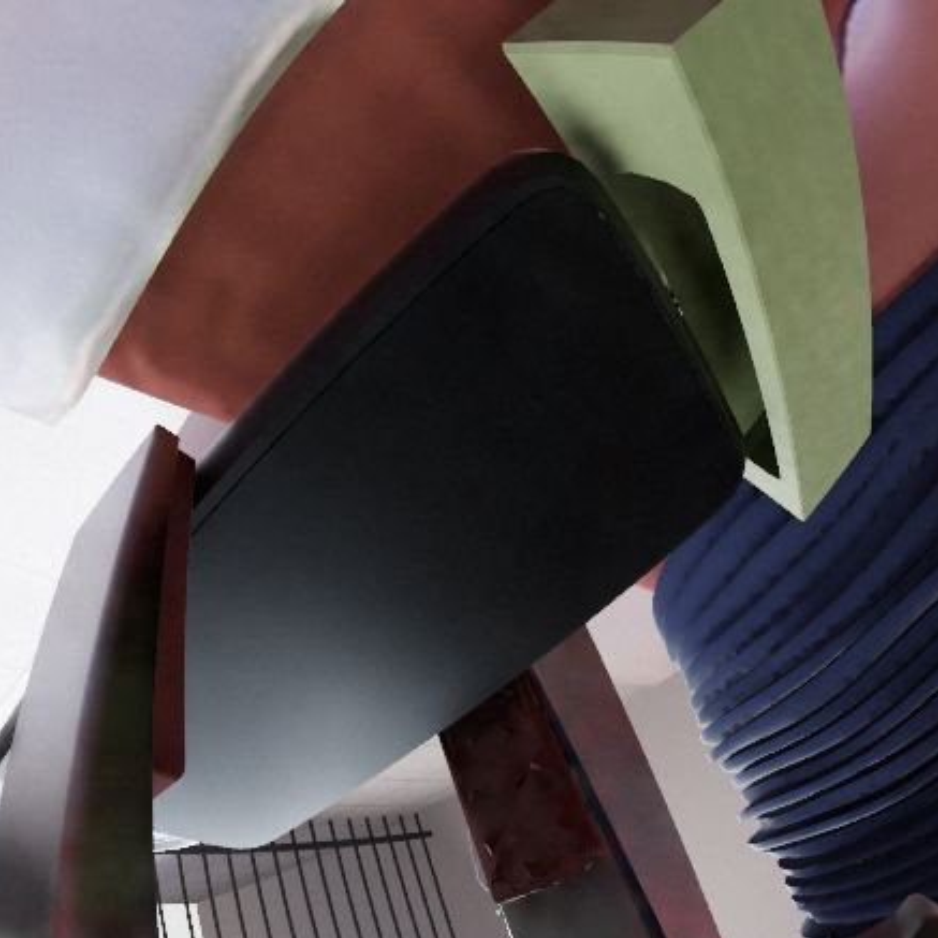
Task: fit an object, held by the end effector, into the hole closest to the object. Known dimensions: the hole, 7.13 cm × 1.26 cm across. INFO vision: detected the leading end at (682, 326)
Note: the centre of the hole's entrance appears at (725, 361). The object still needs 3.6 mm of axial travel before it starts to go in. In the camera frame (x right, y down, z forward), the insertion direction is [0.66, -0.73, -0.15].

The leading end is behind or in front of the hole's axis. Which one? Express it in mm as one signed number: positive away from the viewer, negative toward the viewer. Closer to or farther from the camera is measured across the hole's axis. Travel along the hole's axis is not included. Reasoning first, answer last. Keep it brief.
Leading end at (682, 326), hole at (725, 361)
Gap along the axis ≈ 3.6 mm
Pushed straight in, it lands at (697, 308)
Its miss has a component of 20.8 px toward the viewer
Scale that way ≈ 2.51 px/mm
Offset = 20.8 / 2.51 = 8.3 mm
Answer: -8.3
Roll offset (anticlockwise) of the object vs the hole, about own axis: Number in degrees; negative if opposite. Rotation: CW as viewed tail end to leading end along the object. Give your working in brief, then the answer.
Across its leading end, its midline runs from (570, 149) to (743, 446)
Matched to the hole, that would run from (594, 156) to (726, 431)
So it's rolled about 9° anticlockwise
Answer: 9
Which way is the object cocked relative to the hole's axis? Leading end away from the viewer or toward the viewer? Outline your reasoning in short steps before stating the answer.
If it were straight, the object would be seen about 69° from end-on
It's seen about 75° from end-on
Its tail end leans 75 - 69 = 6° away from the viewer, so its leading end points toward the viewer
Answer: toward
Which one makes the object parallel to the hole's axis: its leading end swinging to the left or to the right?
left
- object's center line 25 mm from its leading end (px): (550, 445)
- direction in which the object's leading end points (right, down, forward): [0.72, -0.65, -0.26]
